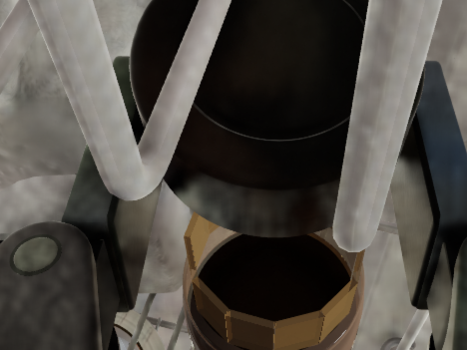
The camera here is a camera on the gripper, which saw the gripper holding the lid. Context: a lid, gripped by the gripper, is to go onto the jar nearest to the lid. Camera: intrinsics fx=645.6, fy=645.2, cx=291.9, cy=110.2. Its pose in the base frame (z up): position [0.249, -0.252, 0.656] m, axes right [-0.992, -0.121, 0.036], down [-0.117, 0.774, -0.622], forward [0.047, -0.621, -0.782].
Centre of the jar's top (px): [275, 238]
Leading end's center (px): [277, 113]
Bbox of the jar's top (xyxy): [185, 163, 366, 326]
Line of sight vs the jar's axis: 27°
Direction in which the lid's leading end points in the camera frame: [-0.04, 0.51, 0.86]

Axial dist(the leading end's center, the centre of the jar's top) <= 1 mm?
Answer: No
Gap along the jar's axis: 36.6 mm
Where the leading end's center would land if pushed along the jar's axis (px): [274, 218]
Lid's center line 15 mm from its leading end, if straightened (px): [279, 53]

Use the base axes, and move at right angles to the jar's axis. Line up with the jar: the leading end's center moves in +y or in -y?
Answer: +y

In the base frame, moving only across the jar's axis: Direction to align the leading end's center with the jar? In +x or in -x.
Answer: -x

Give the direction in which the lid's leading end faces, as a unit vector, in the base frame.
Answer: [0.02, -0.14, -0.99]

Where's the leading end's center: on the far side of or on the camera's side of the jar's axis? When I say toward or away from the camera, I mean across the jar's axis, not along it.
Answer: Far side

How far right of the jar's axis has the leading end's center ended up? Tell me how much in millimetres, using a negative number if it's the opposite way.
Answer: -0.4

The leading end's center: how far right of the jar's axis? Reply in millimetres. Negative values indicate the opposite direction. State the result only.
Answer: -0.4

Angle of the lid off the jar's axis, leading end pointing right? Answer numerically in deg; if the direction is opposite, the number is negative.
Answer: 0

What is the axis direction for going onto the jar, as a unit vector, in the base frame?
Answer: [0.00, 0.00, -1.00]

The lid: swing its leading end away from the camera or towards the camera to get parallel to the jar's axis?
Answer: Towards

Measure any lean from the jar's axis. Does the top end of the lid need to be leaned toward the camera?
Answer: No
